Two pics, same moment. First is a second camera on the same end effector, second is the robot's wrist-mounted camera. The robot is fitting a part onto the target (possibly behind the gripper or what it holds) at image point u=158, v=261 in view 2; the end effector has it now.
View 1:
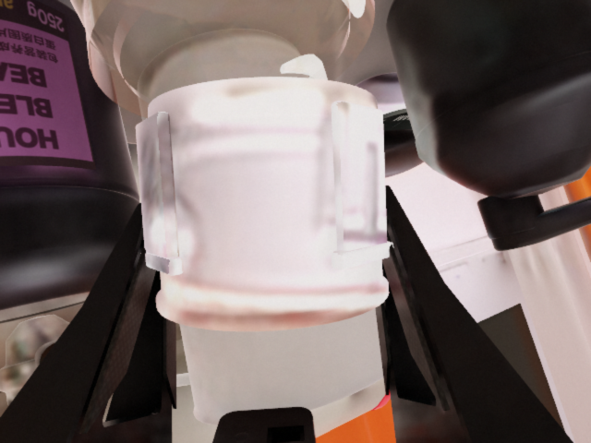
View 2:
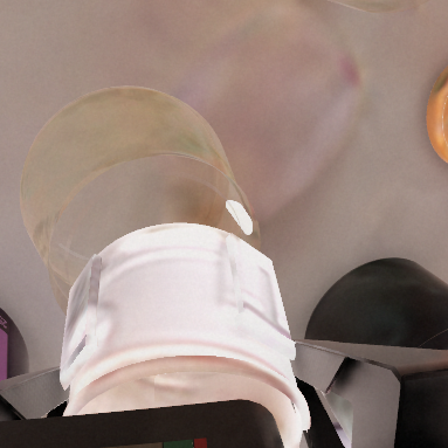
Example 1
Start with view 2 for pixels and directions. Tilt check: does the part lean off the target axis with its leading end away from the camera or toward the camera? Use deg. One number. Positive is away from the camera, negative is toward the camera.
-8

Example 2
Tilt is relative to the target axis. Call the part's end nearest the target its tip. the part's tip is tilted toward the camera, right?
yes

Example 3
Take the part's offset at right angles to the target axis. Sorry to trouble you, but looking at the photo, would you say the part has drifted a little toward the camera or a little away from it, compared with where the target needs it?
away

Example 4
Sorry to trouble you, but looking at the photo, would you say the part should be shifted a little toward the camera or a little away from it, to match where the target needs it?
toward
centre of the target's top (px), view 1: (241, 62)
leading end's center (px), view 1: (265, 111)
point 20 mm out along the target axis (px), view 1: (260, 132)
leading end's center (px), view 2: (176, 300)
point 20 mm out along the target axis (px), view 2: (171, 291)
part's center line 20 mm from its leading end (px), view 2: (179, 347)
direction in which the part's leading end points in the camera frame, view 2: [-0.10, -0.77, 0.63]
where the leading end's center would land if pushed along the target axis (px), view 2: (169, 285)
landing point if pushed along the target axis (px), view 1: (256, 79)

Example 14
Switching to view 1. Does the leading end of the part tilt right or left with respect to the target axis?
right

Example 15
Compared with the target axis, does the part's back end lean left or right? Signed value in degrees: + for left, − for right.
13
